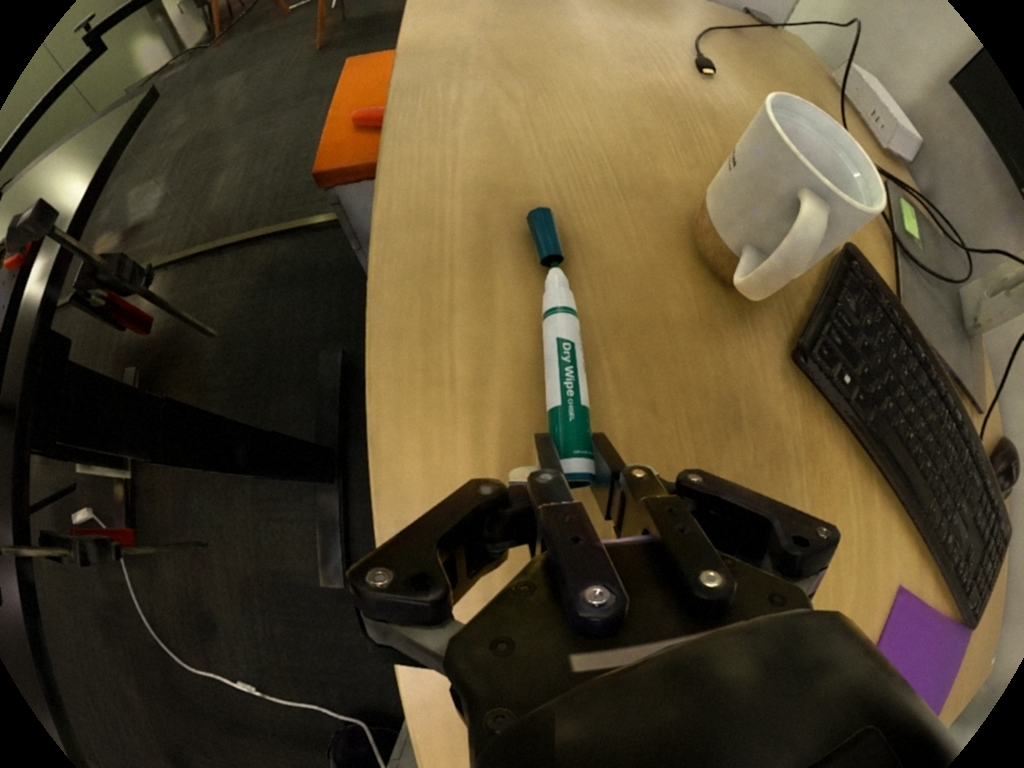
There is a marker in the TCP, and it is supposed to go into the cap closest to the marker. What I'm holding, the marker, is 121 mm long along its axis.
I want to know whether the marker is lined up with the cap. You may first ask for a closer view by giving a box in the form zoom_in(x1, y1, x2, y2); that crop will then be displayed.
zoom_in(500, 210, 600, 310)
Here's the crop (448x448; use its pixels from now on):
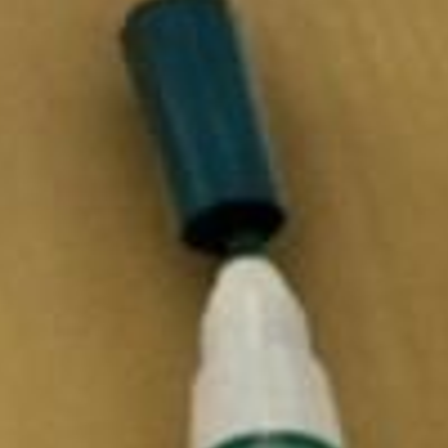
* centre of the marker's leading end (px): [242, 236]
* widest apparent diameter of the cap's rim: 100 px
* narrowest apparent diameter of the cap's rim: 50 px
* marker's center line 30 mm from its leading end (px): [262, 427]
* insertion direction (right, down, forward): [-0.17, -0.95, 0.25]
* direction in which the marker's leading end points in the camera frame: [-0.01, -0.90, 0.45]
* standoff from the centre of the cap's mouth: 7 mm
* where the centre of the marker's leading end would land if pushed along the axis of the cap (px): [229, 187]
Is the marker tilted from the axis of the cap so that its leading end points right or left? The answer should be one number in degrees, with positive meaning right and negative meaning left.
+6.2
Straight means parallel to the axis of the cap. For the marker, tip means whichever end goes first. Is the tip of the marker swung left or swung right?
It's swung right.
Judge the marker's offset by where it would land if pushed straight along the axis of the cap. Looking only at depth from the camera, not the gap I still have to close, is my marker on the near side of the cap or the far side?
It's on the near side.
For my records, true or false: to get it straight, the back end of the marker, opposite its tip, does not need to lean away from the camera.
False
